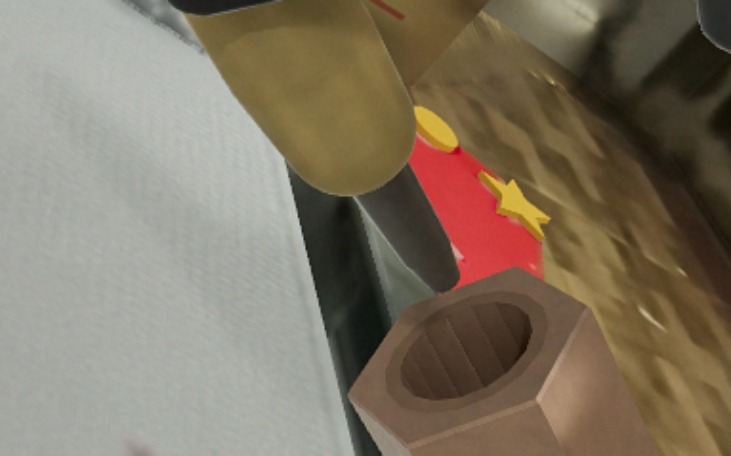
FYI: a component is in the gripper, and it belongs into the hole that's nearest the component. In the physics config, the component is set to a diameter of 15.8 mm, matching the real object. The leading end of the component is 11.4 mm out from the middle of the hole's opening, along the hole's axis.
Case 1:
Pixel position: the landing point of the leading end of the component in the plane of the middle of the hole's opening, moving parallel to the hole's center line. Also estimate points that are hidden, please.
(486, 358)
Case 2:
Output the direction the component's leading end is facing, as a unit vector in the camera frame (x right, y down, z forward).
[0.47, 0.75, 0.47]
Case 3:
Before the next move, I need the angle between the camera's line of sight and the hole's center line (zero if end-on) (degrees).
55.6°
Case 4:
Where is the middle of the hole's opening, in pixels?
(465, 349)
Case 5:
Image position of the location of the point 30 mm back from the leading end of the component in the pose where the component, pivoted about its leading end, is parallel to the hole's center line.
(329, 58)
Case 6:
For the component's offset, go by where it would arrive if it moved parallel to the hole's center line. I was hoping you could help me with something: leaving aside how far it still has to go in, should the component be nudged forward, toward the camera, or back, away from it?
back
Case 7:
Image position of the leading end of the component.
(447, 283)
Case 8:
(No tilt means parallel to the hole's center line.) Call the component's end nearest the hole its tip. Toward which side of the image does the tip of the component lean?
Right
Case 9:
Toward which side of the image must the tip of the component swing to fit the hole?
Left
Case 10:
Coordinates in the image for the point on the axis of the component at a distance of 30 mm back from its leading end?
(310, 68)
